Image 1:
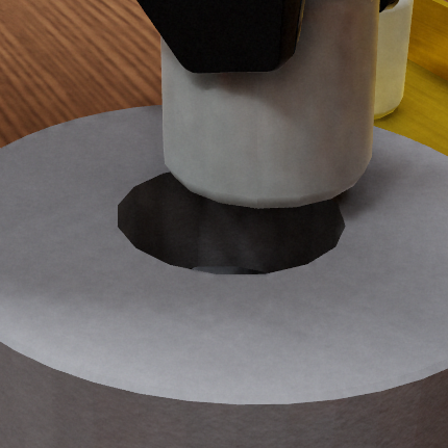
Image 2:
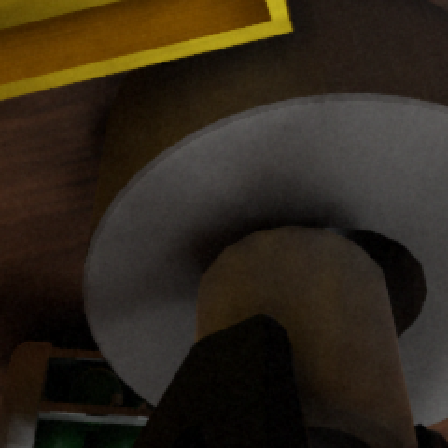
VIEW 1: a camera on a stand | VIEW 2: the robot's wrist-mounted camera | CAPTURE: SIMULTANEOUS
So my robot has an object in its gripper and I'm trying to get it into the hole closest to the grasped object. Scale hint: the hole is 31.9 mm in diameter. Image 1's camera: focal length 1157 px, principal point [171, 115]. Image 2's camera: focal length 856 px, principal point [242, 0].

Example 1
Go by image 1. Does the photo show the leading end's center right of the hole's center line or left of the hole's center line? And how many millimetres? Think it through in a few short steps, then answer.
Leading end at [265, 167], hole at [230, 215]
Gap along the axis ≈ 3.5 mm
Pushed straight in, it lands at [264, 188]
Its miss has a component of 33.2 px right
Scale that way ≈ 6.9 px/mm
Offset = 33.2 / 6.9 = 4.8 mm
So: right, 4.8 mm
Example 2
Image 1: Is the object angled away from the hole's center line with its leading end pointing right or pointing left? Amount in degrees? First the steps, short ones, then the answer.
Leading end at [265, 167]
10 mm back along its center line: [266, 104]
If it were straight, that would be at [269, 104]
The difference has a component of 2.7 px left
At about 6.96 px/mm, that's 2.7 / 6.96 = 0.4 mm
Its rear end leans asin(0.4 / 10) = 2° that way, so its leading end points right
So: right, 2 deg
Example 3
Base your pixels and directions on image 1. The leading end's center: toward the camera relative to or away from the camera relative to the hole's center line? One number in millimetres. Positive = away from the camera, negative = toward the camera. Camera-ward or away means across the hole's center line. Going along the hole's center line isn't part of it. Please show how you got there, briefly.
Image 1: leading end at [265, 167], hole at [230, 215]
Image 2: leading end at [291, 286], hole at [332, 297]
Let g be the gap along the axis, d the offset away from image 1's camera, and s the offset to the right in image 1
s ≈ 4.8 mm
In image 1 it looks 7.4 mm out along the axis: 0.88 g + 0.48 d - 0.01 s = 7.4
In image 2 it looks -6.2 mm across the axis (right is positive): -0.91 d + 0.42 s = -6.2
Solving: g = 3.5 mm, d = 9.0 mm
So: 9.0
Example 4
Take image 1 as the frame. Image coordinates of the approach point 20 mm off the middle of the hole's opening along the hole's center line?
[235, 85]
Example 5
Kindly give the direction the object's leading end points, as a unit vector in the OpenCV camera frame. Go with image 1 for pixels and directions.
[0.02, 0.92, 0.38]
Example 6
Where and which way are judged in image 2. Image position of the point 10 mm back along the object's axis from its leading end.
[295, 339]
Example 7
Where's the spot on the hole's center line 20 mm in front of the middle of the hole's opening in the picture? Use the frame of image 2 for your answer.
[349, 404]
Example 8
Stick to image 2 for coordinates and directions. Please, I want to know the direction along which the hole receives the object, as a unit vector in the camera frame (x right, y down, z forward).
[-0.04, -0.49, 0.87]
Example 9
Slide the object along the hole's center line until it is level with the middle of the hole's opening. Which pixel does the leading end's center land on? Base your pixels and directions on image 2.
[289, 269]
